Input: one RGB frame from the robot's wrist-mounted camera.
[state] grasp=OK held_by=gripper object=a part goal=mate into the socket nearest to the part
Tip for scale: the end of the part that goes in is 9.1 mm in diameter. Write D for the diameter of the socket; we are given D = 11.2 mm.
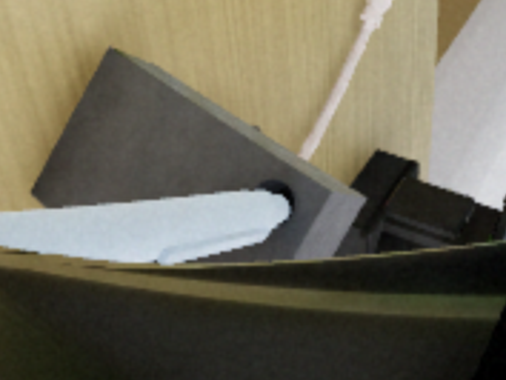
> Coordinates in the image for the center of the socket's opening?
[271, 203]

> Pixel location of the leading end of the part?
[276, 208]

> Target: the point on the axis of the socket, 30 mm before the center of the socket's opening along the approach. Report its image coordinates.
[204, 194]

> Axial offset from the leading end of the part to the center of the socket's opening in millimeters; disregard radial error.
1.5 mm

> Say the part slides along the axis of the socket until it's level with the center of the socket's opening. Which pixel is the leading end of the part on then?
[279, 208]

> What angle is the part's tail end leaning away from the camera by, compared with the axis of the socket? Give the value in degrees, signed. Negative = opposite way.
-2

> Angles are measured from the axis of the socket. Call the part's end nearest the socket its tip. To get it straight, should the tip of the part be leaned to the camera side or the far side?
Lean it 2° to the camera side.

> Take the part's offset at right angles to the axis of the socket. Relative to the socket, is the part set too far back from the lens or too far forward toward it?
Too far forward toward the lens, 2.1 mm.

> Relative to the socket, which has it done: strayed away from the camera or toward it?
toward

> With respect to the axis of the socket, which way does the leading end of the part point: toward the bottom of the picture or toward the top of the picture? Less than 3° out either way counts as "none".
up

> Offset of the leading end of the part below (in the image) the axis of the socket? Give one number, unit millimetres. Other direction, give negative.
1.0
